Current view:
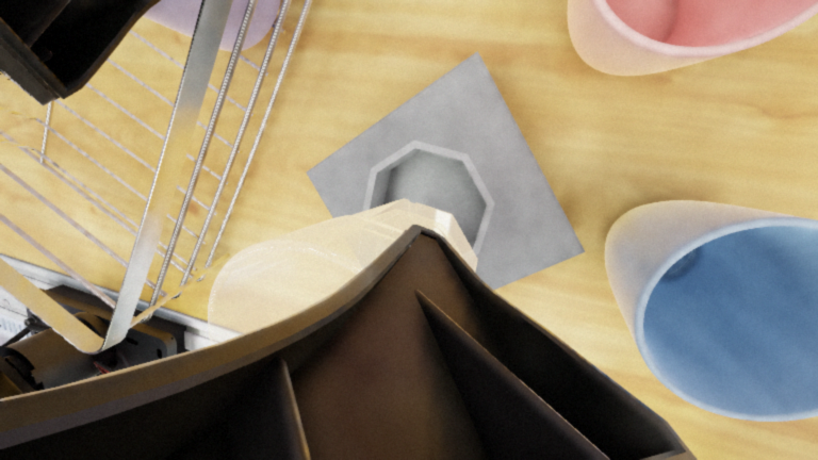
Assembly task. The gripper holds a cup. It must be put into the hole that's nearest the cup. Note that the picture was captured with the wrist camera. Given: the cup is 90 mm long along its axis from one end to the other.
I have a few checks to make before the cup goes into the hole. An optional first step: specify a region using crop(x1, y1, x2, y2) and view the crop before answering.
crop(290, 80, 600, 390)
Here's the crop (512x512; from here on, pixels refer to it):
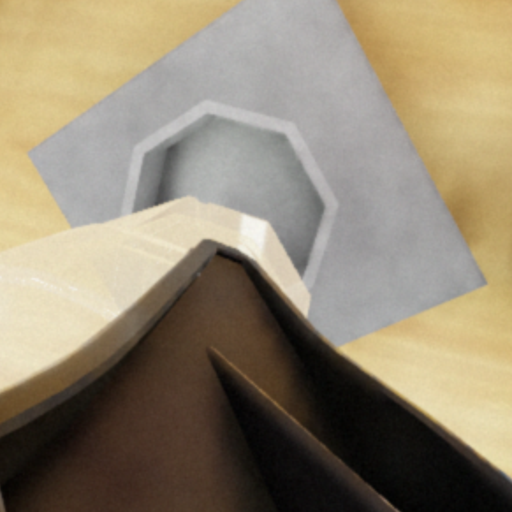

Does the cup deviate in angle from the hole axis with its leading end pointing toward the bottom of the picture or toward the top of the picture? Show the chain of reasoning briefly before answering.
Leading end at (206, 297)
10 mm back along its center line: (195, 309)
If it were straight, that would be at (198, 308)
The difference has a component of 2.1 px toward the bottom of the picture
At about 3.07 px/mm, that's 2.1 / 3.07 = 0.7 mm
Its back end leans asin(0.7 / 10) = 4° that way, so its leading end points toward the top of the picture
Answer: Up

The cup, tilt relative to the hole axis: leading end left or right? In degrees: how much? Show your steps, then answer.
Leading end at (206, 297)
10 mm back along its center line: (195, 309)
If it were straight, that would be at (198, 308)
The difference has a component of 2.5 px left
At about 3.15 px/mm, that's 2.5 / 3.15 = 0.8 mm
Its back end leans asin(0.8 / 10) = 5° that way, so its leading end points right
Answer: Right, 5°

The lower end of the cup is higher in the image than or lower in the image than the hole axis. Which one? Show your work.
Leading end at (206, 297), hole at (222, 216)
Gap along the axis ≈ 33.7 mm
Pushed straight in, it lands at (230, 268)
Its miss has a component of 51.8 px toward the bottom of the picture
Scale that way ≈ 2.6 px/mm
Offset = 51.8 / 2.6 = 19.9 mm
Answer: Lower

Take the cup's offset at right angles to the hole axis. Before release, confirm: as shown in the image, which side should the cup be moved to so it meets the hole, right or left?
Left

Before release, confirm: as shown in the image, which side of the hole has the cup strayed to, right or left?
Right

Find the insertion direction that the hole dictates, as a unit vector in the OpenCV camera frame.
[0.28, -0.24, 0.93]
